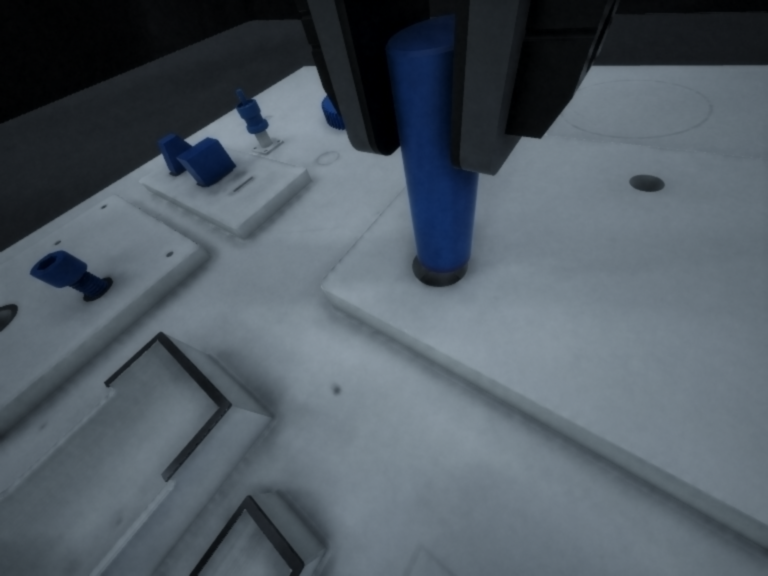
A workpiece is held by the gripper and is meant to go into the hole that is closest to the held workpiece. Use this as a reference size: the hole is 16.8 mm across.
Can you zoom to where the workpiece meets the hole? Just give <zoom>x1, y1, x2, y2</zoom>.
<zoom>220, 50, 600, 430</zoom>
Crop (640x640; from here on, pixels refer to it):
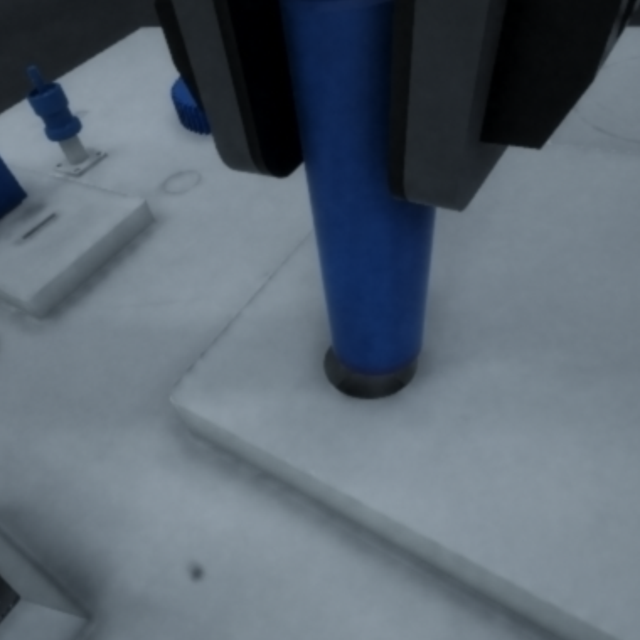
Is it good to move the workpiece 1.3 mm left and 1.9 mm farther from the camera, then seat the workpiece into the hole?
No. That move goes the wrong way. Shift the workpiece 1.3 mm left and 1.9 mm closer to the camera. Then slide it straight in.
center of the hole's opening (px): [369, 360]
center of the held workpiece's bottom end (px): [376, 342]
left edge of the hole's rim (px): [324, 362]
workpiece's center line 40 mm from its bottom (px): [374, 98]
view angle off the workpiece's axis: 40.9°
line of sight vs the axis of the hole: 39.1°
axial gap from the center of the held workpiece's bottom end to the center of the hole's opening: 3.0 mm
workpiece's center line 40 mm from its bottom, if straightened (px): [376, 95]
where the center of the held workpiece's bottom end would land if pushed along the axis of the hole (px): [376, 352]
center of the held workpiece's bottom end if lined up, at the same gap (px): [369, 350]
